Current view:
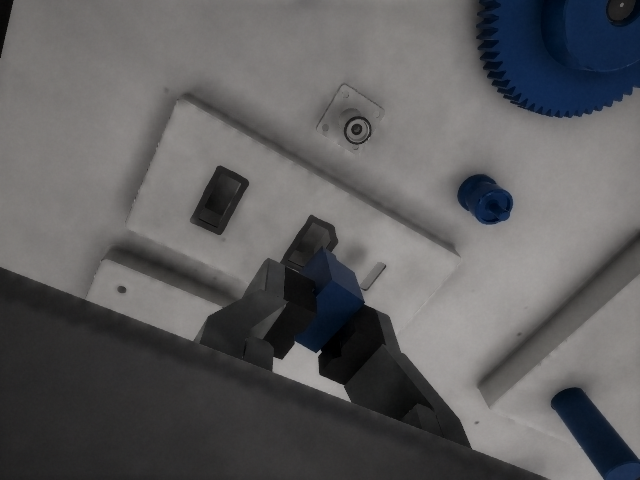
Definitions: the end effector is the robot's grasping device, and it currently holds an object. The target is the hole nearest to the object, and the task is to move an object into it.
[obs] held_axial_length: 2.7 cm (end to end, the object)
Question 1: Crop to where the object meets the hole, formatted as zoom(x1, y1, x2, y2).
zoom(230, 180, 420, 370)
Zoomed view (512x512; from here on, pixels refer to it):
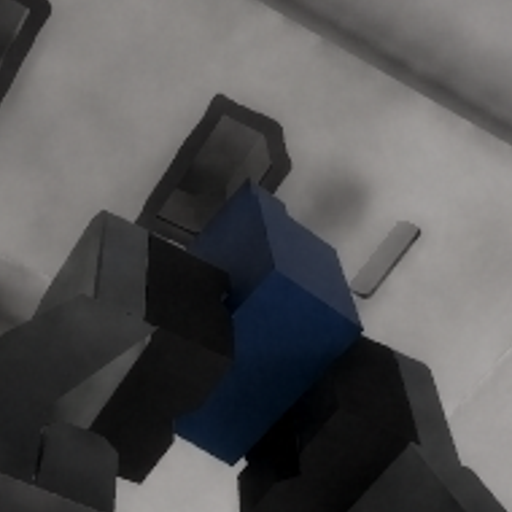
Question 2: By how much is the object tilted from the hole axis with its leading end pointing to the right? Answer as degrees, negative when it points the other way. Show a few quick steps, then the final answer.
Leading end at [229, 243]
20 mm back along its center line: [245, 333]
If it were straight, that would be at [239, 343]
The difference has a component of 7.4 px to the right
At about 9.34 px/mm, that's 7.4 / 9.34 = 0.8 mm
Its back end leans asin(0.8 / 20) = 2° that way, so its leading end points to the left
Answer: -2
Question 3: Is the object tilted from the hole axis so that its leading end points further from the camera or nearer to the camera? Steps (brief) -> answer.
Leading end at [229, 243]
20 mm back along its center line: [245, 333]
If it were straight, that would be at [239, 343]
The difference has a component of 8.8 px nearer to the camera
At about 7.49 px/mm, that's 8.8 / 7.49 = 1.2 mm
Its back end leans asin(1.2 / 20) = 3° that way, so its leading end points further from the camera
Answer: further
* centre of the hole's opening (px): [219, 182]
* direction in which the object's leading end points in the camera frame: [-0.10, -0.41, 0.91]
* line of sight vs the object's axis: 29 degrees
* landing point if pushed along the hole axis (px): [223, 182]
